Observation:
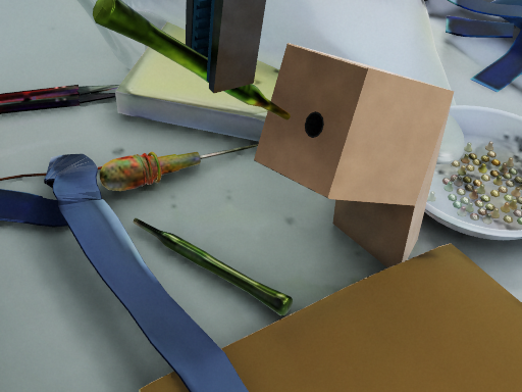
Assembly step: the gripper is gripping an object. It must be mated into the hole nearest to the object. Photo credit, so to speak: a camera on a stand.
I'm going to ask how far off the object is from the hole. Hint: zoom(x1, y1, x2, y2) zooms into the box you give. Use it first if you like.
zoom(200, 50, 340, 190)
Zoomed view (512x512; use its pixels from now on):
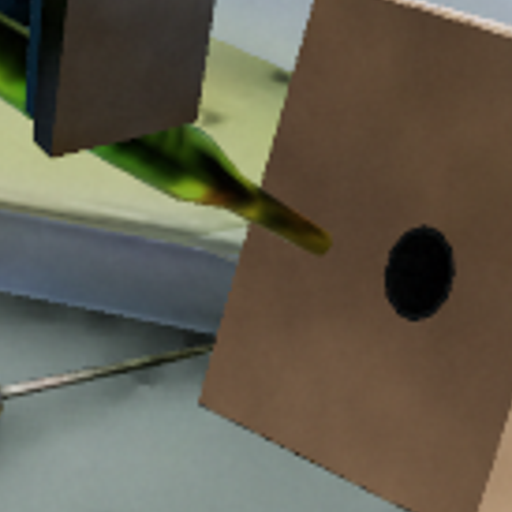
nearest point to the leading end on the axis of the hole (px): (333, 258)

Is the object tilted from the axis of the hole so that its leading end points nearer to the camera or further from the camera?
further

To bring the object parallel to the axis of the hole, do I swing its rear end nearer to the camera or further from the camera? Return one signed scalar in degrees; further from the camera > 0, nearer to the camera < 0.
7
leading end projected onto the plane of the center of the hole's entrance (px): (406, 259)

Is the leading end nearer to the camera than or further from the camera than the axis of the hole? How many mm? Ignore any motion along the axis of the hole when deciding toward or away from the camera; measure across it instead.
further, 2.4 mm

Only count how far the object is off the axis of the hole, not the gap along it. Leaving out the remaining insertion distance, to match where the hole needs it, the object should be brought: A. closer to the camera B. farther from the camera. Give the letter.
A
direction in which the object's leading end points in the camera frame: [0.59, 0.25, 0.77]
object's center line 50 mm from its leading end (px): (34, 75)
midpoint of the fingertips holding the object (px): (71, 76)
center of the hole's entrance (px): (419, 273)

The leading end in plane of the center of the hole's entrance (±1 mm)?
no
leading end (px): (320, 243)
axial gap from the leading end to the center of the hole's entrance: 14.2 mm
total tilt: 15 degrees
